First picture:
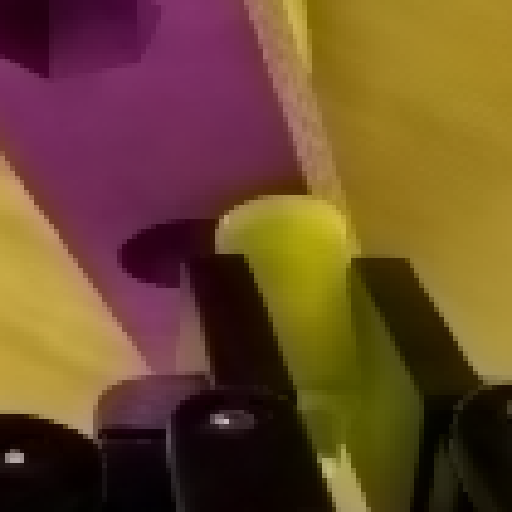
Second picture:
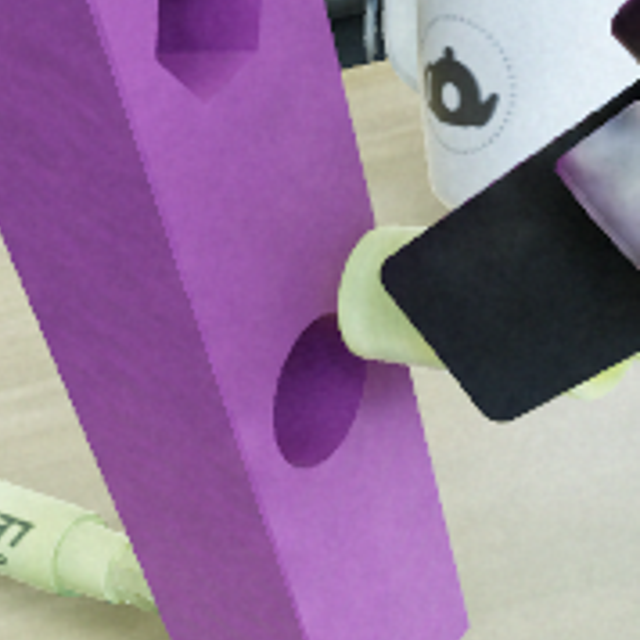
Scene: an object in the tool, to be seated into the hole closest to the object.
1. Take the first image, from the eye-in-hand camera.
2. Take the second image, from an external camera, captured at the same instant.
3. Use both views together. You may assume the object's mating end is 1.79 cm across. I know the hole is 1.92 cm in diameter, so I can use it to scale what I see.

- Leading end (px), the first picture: [280, 228]
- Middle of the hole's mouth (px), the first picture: [192, 255]
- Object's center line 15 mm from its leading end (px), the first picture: [289, 337]
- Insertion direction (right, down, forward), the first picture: [0.00, -0.90, 0.44]
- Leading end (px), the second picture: [376, 292]
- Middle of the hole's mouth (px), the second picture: [321, 391]
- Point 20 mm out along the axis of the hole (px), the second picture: [490, 425]
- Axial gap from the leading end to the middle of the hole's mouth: 1.2 mm
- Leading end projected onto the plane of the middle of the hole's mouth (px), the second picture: [366, 291]
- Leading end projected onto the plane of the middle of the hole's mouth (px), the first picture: [279, 220]

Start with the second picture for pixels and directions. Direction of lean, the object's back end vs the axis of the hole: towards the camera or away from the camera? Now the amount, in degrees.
Towards, 2°

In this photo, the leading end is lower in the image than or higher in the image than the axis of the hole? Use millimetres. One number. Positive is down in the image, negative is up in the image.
-12.7

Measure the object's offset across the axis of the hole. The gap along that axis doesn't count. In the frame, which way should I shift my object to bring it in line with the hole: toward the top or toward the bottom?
bottom

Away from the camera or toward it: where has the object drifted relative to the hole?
Away from it

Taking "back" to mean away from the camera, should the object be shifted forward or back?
forward
